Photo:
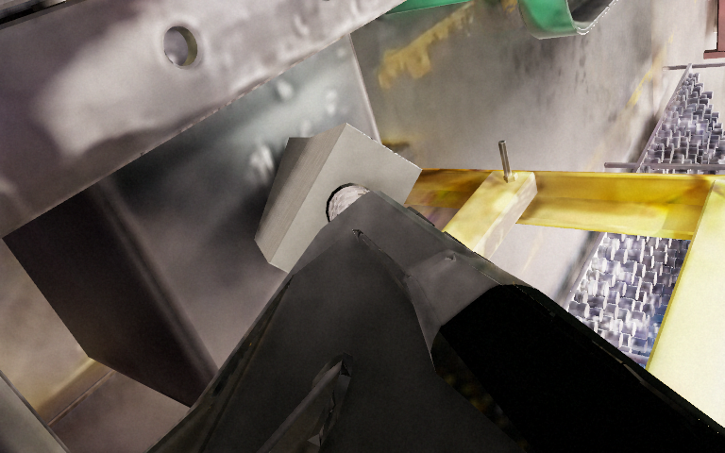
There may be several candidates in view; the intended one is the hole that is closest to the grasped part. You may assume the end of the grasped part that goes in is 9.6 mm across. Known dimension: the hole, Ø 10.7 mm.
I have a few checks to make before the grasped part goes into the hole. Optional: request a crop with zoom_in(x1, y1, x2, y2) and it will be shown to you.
zoom_in(290, 170, 390, 270)
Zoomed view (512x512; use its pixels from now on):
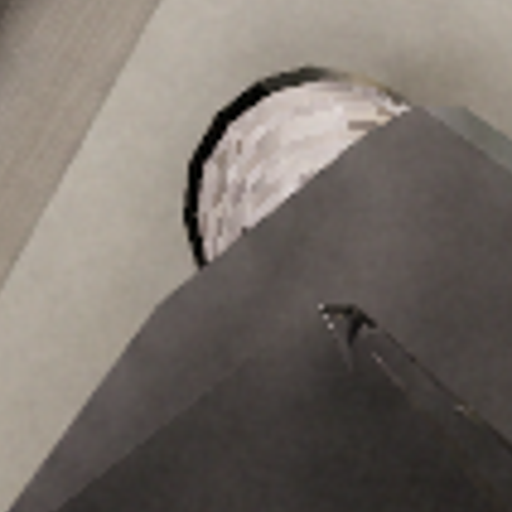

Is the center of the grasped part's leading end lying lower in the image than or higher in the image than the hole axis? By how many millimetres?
0.3 mm higher

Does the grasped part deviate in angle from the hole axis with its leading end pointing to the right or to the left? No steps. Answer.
Right

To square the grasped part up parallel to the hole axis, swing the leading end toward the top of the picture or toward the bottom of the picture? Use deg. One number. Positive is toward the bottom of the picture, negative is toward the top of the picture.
12

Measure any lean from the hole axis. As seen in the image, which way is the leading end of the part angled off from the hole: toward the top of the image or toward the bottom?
top

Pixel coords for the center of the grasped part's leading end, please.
[324, 200]

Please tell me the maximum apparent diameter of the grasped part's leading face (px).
257

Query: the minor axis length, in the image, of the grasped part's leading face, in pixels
242

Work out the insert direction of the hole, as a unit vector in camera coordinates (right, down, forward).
[-0.25, -0.09, 0.96]

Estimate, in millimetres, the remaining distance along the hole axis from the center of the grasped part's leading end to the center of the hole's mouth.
Unclear from nearly end-on: roughly 0 to 9 mm. A side view would settle it.

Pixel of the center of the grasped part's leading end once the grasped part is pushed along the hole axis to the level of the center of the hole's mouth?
[309, 197]
